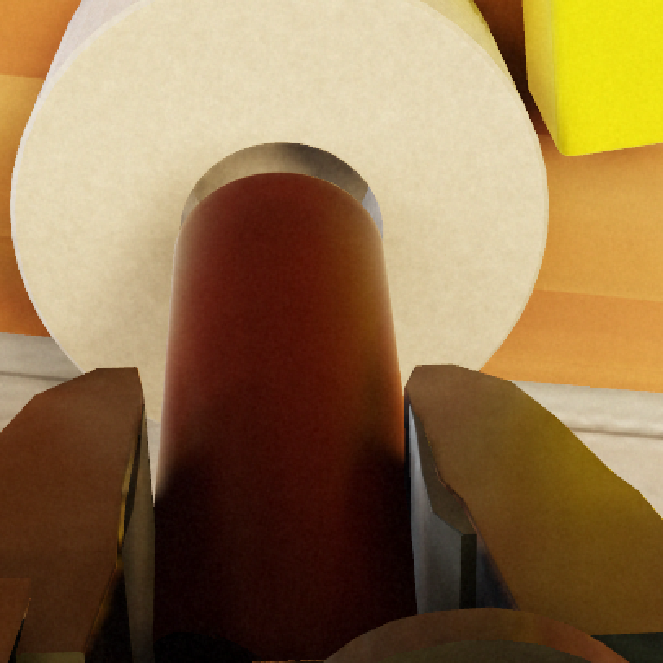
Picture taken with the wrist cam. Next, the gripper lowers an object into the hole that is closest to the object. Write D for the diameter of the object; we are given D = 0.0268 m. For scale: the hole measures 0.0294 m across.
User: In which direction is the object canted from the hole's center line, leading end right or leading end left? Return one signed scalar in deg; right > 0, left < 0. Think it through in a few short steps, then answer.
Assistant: Leading end at (279, 258)
50 mm back along its center line: (287, 562)
If it were straight, that would be at (283, 508)
The difference has a component of 3.3 px right
At about 10.36 px/mm, that's 3.3 / 10.36 = 0.3 mm
Its back end leans asin(0.3 / 50) = 0° that way
So: 0
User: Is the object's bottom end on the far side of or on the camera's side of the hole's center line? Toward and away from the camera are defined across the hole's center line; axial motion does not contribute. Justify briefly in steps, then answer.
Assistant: Leading end at (279, 258), hole at (281, 237)
Gap along the axis ≈ 19.6 mm
Pushed straight in, it lands at (278, 192)
Its miss has a component of 44.6 px towards the camera
Scale that way ≈ 6.32 px/mm
Offset = 44.6 / 6.32 = 7.1 mm
So: camera's side
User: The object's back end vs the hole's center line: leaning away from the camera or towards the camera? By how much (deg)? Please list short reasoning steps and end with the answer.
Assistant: If it were straight, the object would be seen about 28° from end-on
It's seen about 37° from end-on
Its back end leans 37 - 28 = 9° away from the camera, so its leading end points towards the camera
So: away, 9°
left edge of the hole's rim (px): (179, 238)
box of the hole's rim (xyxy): [180, 142, 383, 323]
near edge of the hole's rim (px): (280, 142)
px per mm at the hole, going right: 6.9
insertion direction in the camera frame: [-0.04, -0.54, 0.84]
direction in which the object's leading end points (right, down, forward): [-0.04, -0.66, 0.75]
